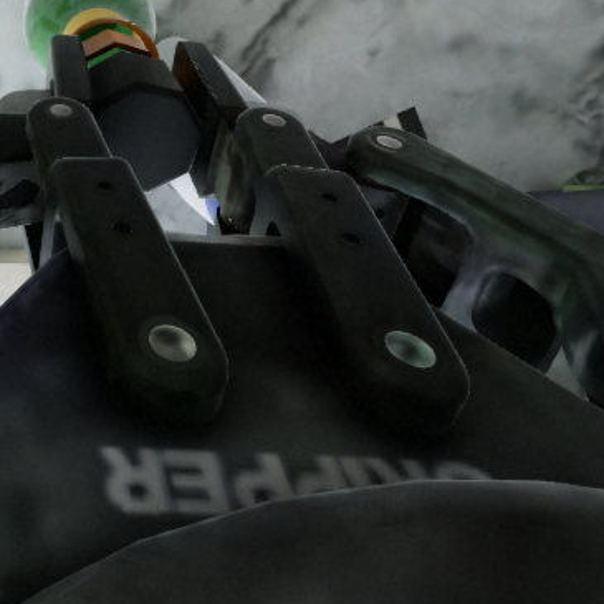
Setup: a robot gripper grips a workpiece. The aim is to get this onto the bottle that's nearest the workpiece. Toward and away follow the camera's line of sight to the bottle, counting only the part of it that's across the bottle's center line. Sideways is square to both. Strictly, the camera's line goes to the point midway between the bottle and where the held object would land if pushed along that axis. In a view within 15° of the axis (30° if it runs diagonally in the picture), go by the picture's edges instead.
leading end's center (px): [124, 100]
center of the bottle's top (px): [118, 86]
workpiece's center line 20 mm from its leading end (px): [141, 139]
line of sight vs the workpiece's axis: 26°
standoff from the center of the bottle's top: 2.4 mm
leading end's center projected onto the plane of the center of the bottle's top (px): [123, 98]
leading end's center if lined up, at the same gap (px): [119, 88]
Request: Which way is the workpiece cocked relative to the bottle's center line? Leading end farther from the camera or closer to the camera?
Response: closer
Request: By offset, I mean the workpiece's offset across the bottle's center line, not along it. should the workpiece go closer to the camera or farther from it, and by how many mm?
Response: closer to the camera, 3.3 mm
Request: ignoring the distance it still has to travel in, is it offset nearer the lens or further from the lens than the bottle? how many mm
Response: further from the lens, 3.3 mm
